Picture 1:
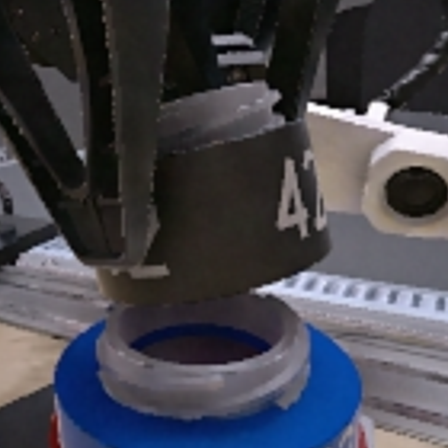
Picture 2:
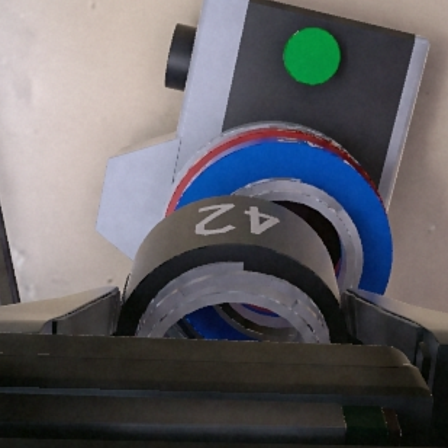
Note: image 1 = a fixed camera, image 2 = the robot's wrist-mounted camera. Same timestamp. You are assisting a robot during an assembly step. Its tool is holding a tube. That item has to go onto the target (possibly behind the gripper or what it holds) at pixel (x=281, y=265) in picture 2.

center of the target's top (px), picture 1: (197, 320)
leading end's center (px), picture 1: (210, 265)
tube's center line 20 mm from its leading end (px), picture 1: (190, 176)
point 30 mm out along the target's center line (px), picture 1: (193, 174)
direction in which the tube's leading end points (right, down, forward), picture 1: [0.24, 0.97, 0.10]
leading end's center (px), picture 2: (233, 289)
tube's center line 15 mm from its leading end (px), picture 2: (232, 321)
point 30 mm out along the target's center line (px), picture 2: (287, 300)
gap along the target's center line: 7 mm
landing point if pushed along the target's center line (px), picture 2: (233, 281)
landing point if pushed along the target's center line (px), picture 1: (211, 295)

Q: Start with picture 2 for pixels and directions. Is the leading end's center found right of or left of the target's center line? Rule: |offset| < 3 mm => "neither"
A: left

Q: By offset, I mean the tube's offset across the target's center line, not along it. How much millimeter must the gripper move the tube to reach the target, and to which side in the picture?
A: 12 mm to the right

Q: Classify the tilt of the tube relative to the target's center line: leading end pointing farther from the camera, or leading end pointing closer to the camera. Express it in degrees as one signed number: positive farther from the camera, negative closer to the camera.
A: -13

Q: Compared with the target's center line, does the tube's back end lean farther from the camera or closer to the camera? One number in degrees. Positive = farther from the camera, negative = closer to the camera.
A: 13

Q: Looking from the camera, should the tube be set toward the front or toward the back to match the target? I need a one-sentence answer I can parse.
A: It should be set toward the front.

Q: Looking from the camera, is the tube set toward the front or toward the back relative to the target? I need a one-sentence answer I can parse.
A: It is set toward the back.

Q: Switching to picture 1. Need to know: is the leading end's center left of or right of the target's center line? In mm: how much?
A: 3 mm right

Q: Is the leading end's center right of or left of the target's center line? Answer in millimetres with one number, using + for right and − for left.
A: 3
